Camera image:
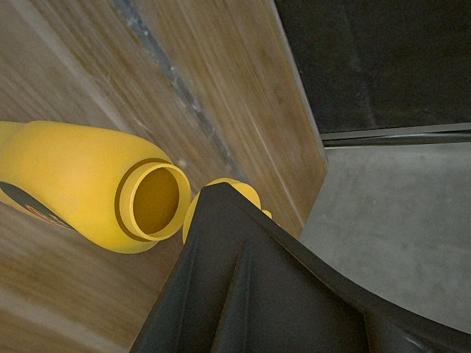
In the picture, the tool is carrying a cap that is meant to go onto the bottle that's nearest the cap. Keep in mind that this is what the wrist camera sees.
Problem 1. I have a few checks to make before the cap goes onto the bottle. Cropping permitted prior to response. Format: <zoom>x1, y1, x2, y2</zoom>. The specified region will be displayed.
<zoom>80, 120, 270, 310</zoom>
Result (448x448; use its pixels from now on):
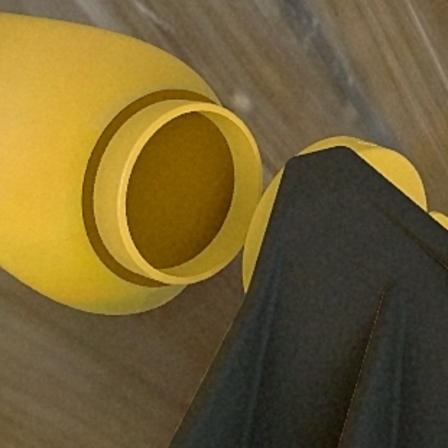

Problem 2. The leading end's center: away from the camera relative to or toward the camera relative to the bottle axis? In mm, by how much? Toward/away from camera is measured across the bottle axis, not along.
Away, 16 mm

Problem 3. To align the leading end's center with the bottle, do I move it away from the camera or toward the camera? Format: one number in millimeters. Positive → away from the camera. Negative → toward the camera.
-16

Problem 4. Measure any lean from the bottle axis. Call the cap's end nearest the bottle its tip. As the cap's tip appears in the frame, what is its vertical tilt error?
Tip tilted up

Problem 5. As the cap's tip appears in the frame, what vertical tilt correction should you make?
Tip tilted down

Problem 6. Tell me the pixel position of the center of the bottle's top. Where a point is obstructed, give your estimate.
[198, 193]

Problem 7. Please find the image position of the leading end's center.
[324, 236]

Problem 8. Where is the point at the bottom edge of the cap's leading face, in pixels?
[288, 334]

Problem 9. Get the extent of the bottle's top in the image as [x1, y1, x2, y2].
[117, 102, 264, 284]

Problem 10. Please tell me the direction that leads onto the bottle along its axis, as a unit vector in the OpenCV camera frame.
[-0.79, -0.10, 0.61]

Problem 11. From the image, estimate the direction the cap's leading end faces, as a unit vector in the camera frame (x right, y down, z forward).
[-0.73, -0.24, 0.64]

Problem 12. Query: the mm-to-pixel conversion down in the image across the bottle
5.2

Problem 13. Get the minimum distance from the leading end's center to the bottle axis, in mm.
16 mm
